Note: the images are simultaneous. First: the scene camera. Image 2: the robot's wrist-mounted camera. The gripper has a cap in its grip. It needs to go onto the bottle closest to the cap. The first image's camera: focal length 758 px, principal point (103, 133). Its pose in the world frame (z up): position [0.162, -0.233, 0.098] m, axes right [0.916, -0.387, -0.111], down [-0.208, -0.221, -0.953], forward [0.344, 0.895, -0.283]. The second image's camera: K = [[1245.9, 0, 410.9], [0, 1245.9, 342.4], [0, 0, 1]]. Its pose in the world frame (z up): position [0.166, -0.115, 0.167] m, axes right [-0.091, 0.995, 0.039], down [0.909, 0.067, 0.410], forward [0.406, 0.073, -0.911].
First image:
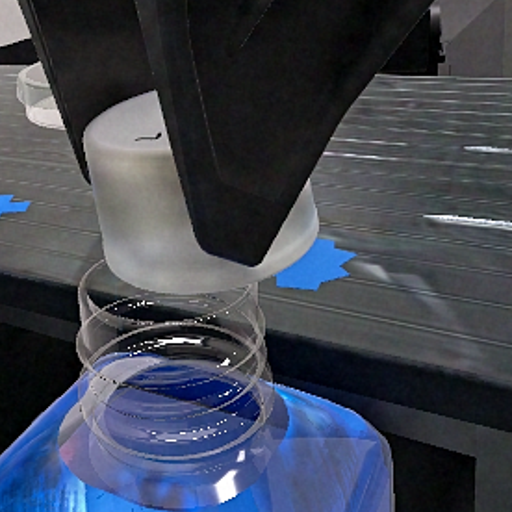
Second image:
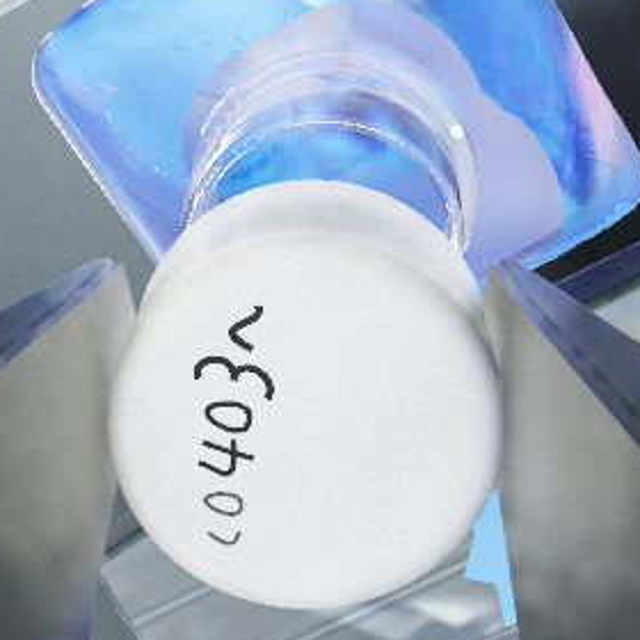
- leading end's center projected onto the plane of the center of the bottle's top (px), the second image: (316, 332)
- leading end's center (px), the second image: (314, 353)
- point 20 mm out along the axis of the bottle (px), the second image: (316, 322)
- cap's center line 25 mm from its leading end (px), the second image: (308, 434)
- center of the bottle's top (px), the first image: (166, 278)
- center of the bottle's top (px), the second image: (321, 254)
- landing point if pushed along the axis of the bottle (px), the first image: (211, 264)
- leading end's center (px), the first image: (209, 235)
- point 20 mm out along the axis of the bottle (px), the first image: (156, 179)
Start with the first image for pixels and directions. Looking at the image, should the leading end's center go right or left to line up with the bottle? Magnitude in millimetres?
left, 8.9 mm
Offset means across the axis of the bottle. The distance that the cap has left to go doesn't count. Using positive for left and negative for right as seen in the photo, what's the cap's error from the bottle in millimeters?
-8.9 mm
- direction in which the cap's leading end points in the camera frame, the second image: [-0.05, -0.30, 0.95]
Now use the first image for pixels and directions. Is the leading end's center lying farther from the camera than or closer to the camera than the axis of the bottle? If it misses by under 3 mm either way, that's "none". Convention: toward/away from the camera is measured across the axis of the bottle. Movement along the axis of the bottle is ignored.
farther
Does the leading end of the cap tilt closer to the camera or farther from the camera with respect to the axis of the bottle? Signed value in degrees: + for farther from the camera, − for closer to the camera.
3.0
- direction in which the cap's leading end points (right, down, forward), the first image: [0.21, 0.92, 0.32]
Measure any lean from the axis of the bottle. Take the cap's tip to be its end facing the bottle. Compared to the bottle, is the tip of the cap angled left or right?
Right.
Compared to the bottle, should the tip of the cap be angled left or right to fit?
Left.
